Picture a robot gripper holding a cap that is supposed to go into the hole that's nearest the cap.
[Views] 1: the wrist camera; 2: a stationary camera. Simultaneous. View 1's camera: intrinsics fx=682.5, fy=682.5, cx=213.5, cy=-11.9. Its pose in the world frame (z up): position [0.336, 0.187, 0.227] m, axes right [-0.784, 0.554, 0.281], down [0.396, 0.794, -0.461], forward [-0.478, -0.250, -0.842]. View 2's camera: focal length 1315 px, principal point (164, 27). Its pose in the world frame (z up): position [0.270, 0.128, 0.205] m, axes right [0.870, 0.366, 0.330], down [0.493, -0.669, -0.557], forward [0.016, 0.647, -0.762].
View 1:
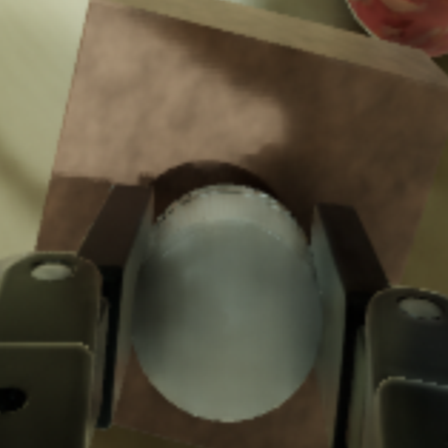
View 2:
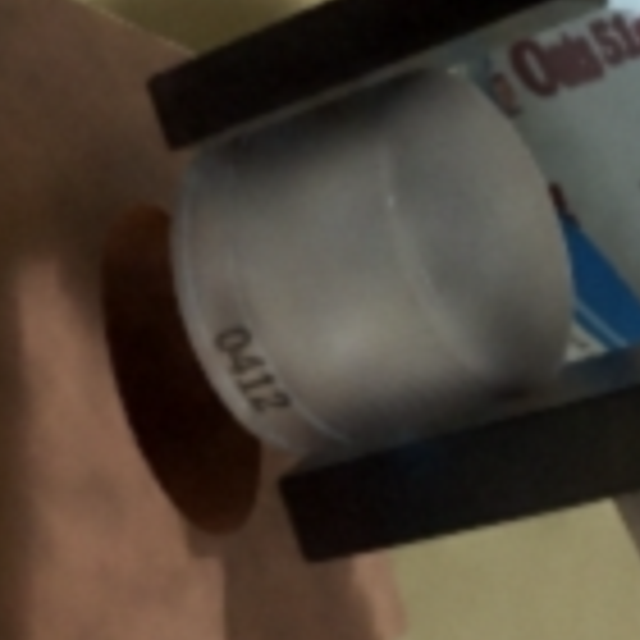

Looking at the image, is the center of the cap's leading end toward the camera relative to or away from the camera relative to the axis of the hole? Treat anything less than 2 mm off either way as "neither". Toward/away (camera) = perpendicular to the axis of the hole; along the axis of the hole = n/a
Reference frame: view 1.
neither
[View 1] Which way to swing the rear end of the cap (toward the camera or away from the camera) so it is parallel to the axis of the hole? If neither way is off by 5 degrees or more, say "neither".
Away
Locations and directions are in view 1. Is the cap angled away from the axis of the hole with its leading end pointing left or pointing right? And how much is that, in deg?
Left, 1 degree
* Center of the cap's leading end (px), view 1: (226, 274)
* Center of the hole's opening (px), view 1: (209, 238)
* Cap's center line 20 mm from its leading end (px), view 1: (226, 311)
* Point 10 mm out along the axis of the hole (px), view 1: (205, 265)
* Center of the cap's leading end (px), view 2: (282, 288)
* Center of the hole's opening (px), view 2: (187, 362)
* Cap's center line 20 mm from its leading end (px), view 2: (457, 231)
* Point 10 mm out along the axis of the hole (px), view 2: (277, 334)
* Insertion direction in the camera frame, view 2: [-0.87, 0.35, 0.33]
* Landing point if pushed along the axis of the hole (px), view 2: (175, 322)
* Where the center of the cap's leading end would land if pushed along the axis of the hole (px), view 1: (229, 240)
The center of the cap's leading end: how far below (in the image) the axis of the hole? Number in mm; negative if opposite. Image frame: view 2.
-4.0
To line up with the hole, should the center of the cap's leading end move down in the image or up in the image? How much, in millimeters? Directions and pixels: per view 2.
Down, 4.0 mm
